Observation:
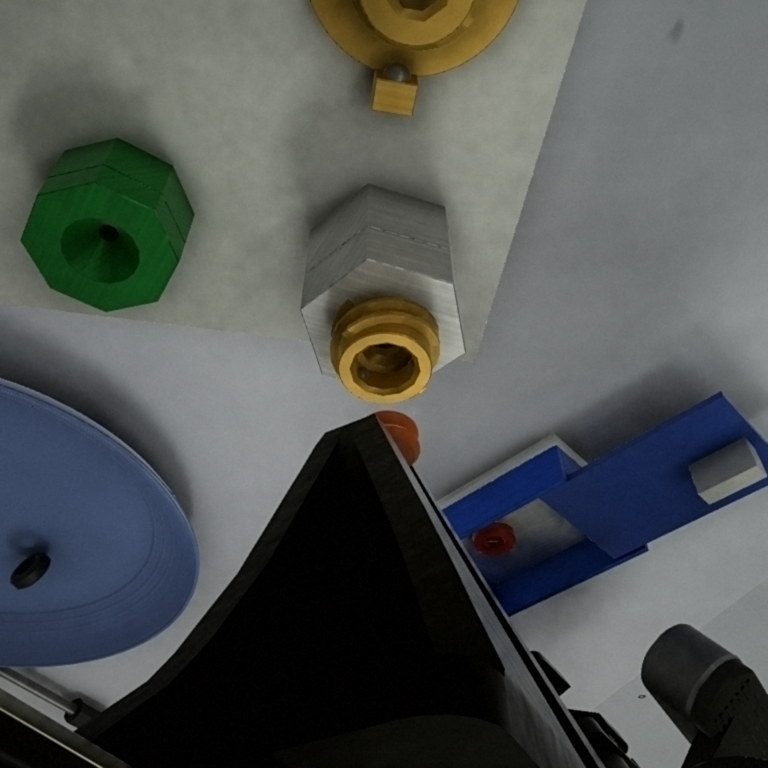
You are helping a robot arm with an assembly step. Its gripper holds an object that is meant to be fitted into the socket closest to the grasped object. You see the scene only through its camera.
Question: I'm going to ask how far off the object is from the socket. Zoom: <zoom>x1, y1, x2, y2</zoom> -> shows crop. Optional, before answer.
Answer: <zoom>280, 270, 530, 520</zoom>
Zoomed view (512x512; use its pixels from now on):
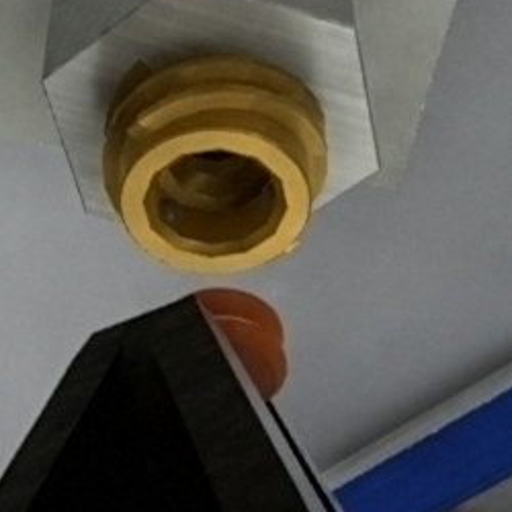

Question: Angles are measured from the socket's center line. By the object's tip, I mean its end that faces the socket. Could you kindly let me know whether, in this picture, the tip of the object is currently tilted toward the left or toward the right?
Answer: The tip is tilted toward the left.

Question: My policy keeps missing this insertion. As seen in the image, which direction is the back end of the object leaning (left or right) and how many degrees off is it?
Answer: Right, 3 degrees

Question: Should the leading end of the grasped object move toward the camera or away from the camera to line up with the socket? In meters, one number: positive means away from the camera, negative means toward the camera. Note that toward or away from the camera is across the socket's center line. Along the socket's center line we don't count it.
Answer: 0.0050

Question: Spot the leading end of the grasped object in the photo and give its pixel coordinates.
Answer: [216, 327]

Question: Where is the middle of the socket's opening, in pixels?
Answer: [215, 204]

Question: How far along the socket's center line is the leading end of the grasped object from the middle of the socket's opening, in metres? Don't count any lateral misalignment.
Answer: 0.0228 m

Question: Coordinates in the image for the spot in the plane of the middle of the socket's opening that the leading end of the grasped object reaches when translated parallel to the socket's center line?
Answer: [215, 167]

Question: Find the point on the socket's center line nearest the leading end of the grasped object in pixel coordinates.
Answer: [216, 364]
